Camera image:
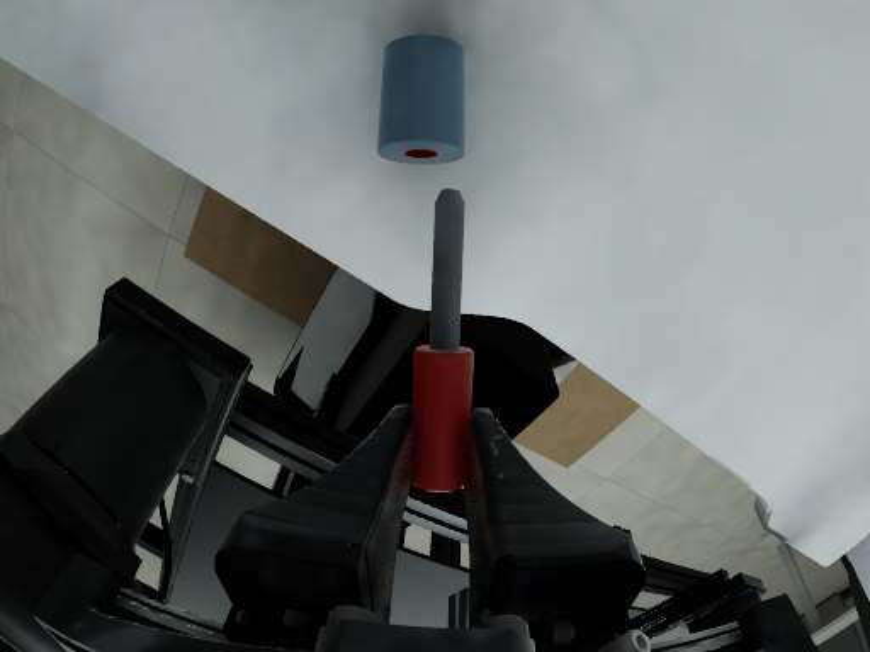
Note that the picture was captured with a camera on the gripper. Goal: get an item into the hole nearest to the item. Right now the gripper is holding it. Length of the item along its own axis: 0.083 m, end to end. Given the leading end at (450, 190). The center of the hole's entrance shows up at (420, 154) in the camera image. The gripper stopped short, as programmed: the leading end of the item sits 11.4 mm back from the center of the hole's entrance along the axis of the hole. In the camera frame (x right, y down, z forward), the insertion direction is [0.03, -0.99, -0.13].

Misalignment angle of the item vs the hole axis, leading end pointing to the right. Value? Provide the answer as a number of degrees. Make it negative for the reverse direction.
+1
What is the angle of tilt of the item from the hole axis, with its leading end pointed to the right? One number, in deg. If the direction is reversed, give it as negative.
+1
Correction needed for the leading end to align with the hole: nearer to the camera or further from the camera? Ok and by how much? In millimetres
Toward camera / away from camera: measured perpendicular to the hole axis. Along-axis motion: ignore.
further, 4 mm
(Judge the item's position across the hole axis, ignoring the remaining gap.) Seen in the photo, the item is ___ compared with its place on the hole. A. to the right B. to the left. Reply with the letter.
A
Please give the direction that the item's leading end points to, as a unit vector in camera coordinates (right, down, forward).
[0.04, -1.00, -0.09]
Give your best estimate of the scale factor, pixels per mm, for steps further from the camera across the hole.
0.9
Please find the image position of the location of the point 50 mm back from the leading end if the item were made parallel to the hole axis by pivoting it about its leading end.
(445, 370)
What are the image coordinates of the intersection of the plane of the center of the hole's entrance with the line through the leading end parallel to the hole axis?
(451, 151)
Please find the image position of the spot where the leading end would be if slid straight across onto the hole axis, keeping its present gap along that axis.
(419, 192)
